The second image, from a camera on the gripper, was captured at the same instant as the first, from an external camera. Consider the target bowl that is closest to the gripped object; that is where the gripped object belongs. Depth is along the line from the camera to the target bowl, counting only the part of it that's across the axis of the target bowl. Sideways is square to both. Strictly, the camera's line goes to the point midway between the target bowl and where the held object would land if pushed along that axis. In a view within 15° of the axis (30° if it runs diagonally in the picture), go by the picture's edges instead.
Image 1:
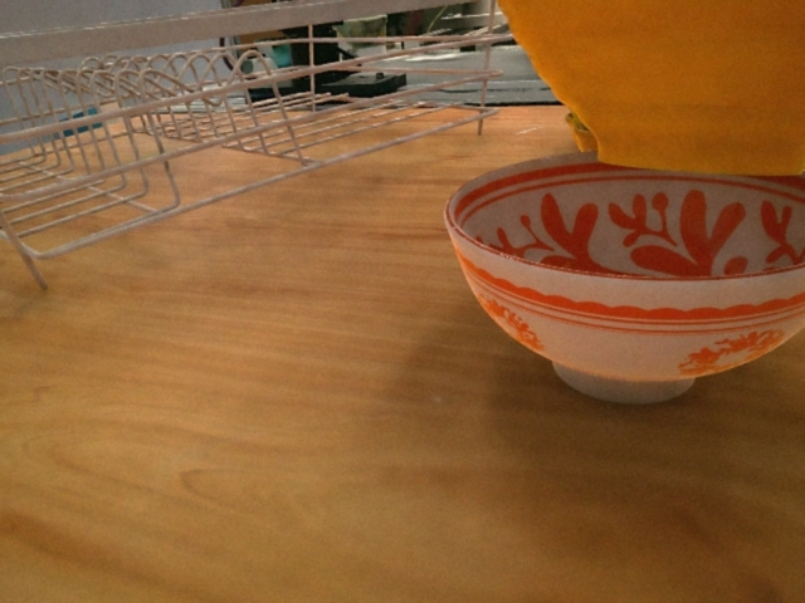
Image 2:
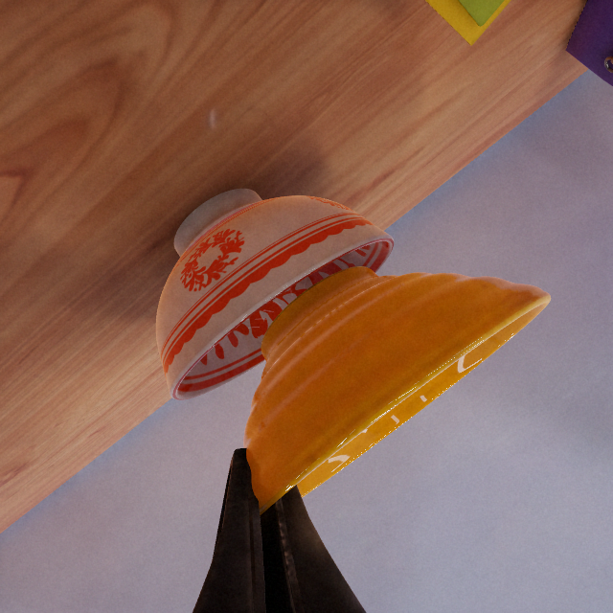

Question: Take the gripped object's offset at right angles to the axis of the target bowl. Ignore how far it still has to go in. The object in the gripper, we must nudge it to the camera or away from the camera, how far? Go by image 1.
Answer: To the camera, 12.3 mm.
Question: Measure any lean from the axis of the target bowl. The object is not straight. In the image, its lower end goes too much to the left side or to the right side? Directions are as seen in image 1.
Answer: left
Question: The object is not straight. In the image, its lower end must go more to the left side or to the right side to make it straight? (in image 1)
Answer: right
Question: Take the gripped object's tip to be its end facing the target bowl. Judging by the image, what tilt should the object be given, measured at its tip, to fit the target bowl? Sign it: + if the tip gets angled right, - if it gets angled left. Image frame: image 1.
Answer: 3°
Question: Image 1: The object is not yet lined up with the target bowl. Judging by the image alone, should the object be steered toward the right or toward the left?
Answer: Toward the left
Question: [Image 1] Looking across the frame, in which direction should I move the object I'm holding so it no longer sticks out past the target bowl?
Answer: To the left.
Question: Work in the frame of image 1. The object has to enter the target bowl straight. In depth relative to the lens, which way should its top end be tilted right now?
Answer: Toward the lens
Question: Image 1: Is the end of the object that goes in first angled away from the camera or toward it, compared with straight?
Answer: toward
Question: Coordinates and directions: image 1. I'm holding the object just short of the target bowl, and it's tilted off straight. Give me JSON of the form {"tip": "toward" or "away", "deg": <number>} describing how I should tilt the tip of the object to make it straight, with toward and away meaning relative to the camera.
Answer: {"tip": "away", "deg": 12}
